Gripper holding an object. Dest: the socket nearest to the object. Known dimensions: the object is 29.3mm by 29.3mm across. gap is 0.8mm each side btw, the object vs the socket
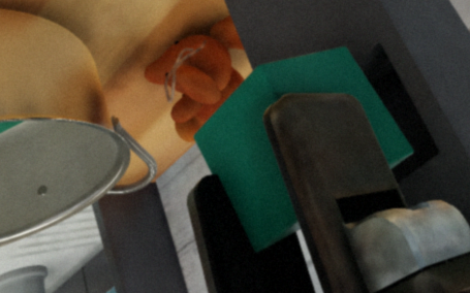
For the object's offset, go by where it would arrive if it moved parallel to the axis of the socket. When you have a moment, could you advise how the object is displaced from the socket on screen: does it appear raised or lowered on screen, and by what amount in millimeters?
Raised, 1 mm
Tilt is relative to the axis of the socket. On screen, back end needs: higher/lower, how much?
Higher, 9°
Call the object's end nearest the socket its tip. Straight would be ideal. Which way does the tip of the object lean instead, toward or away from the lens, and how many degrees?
Away from the lens, 5°
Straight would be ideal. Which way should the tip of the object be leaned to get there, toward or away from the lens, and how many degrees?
Toward the lens, 5°
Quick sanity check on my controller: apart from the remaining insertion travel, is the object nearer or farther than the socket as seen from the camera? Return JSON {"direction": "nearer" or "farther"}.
{"direction": "farther"}
